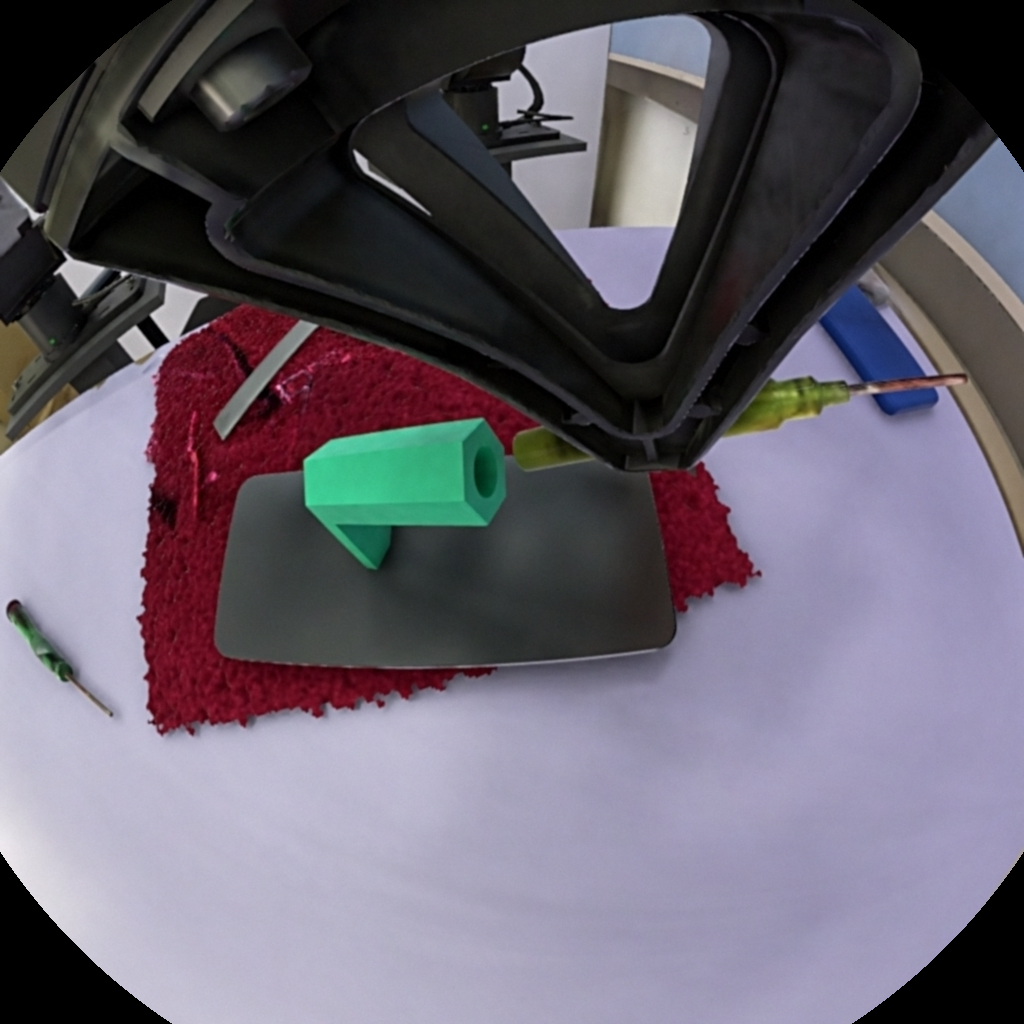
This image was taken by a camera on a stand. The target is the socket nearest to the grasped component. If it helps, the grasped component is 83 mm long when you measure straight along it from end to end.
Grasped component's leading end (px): (523, 451)
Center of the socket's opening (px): (486, 471)
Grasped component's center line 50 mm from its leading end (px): (789, 400)
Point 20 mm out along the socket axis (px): (587, 466)
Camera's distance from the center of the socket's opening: 8.2 cm
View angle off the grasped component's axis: 57°
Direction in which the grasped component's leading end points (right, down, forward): [-0.80, 0.11, 0.58]
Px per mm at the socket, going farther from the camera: 2.3
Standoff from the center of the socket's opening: 6.2 mm
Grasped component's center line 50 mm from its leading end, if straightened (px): (785, 442)
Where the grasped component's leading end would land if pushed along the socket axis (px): (495, 453)
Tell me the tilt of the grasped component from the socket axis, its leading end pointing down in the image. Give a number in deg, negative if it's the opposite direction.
7
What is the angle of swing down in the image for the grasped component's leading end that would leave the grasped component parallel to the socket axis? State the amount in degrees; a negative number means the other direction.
-7
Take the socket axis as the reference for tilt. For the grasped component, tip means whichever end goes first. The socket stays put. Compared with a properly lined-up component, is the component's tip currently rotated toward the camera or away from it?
The tip is rotated 12° away from the camera.
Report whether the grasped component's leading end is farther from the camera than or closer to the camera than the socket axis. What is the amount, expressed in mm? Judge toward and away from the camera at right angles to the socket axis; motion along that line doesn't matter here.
Farther, 4.7 mm
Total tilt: 14°
